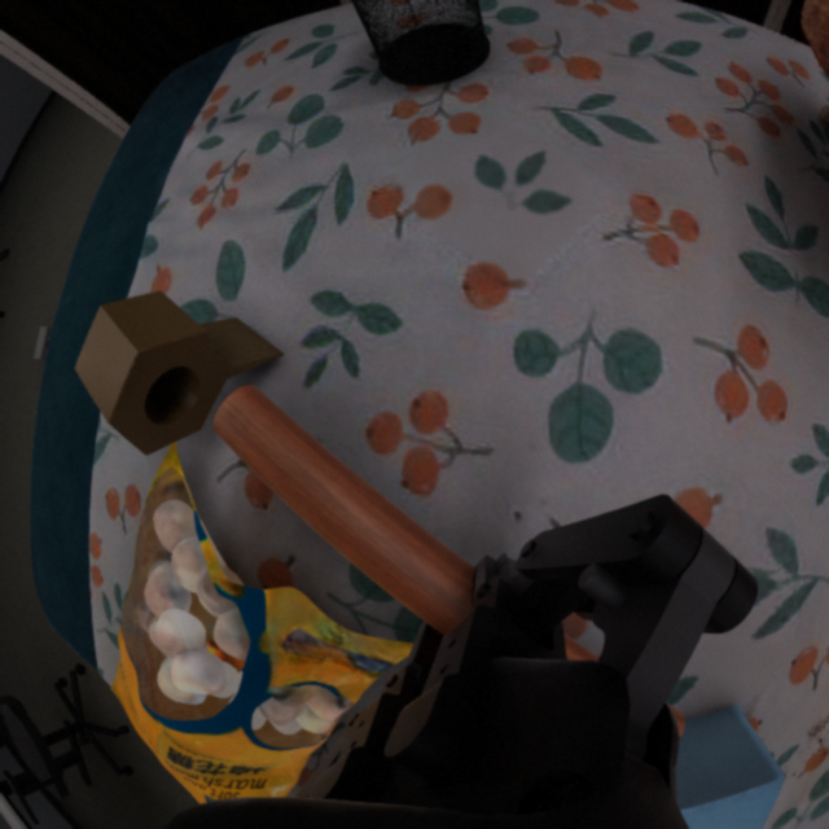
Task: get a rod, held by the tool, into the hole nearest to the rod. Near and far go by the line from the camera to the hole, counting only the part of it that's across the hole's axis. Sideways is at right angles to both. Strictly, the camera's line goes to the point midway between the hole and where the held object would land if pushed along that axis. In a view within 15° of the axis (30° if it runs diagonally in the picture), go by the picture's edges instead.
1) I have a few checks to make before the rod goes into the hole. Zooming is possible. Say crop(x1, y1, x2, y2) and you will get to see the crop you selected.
crop(60, 290, 380, 610)
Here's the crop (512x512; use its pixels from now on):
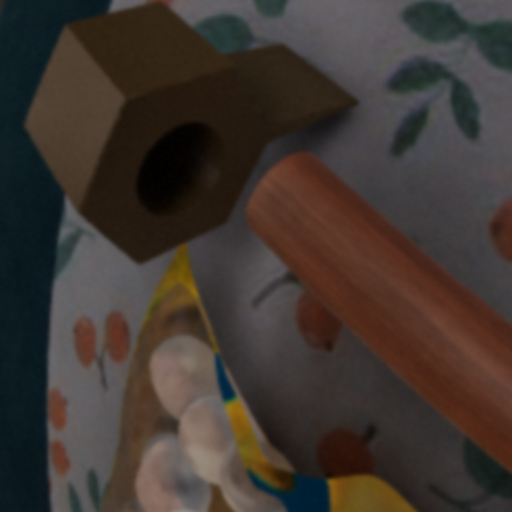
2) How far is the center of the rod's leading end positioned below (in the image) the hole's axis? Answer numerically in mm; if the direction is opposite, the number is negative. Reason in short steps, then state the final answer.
Leading end at (283, 190), hole at (181, 170)
Gap along the axis ≈ 34.6 mm
Pushed straight in, it lands at (214, 125)
Its miss has a component of 54.9 px up in the image
Scale that way ≈ 3.41 px/mm
Offset = 54.9 / 3.41 = 16.1 mm
So: -16.1
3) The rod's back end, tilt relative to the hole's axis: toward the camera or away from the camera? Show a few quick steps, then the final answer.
Leading end at (283, 190)
50 mm back along its center line: (420, 317)
If it were straight, that would be at (417, 309)
The difference has a component of 9.5 px away from the camera
At about 1.46 px/mm, that's 9.5 / 1.46 = 6.5 mm
Its back end leans asin(6.5 / 50) = 7° that way, so its leading end points toward the camera
So: away
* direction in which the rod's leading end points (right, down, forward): [-0.78, -0.61, 0.15]
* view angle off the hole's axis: 47 deg
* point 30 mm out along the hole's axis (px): (237, 229)
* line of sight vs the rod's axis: 62 deg
